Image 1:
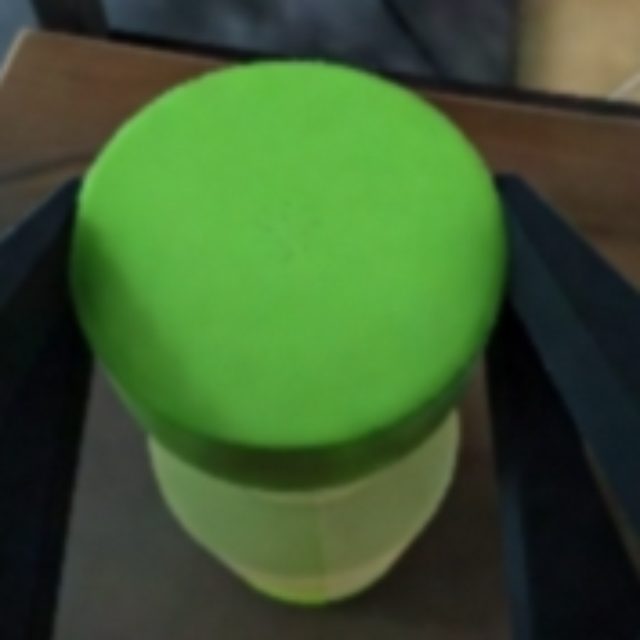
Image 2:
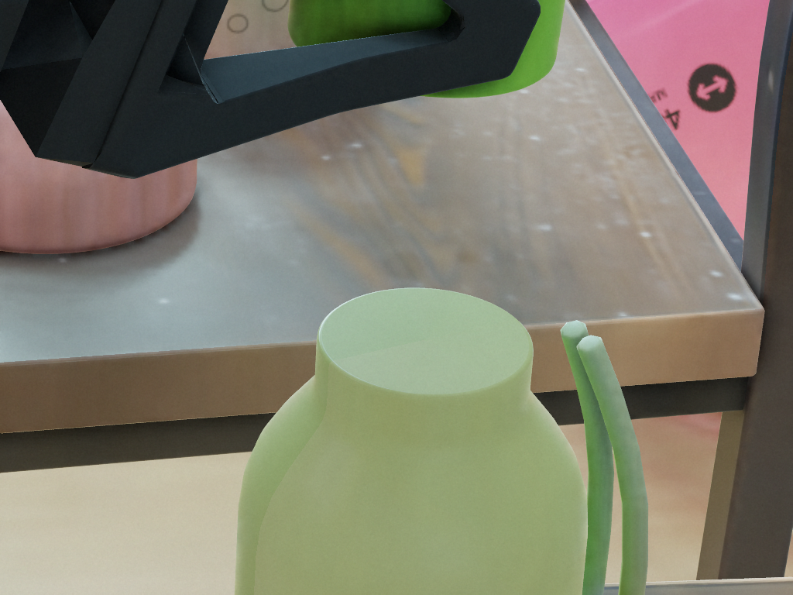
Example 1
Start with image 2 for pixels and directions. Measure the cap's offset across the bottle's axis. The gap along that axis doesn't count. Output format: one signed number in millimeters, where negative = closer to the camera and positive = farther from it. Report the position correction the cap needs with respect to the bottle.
2
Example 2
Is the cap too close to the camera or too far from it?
Too close
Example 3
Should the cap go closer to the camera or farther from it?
Farther
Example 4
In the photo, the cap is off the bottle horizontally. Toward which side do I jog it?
The right side
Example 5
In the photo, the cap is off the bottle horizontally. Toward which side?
The left side
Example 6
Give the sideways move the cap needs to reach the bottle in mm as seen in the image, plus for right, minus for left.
+4 mm
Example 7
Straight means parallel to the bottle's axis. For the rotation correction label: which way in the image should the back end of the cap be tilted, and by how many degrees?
Left, 4°
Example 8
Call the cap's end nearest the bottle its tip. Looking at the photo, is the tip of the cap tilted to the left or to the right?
To the left.
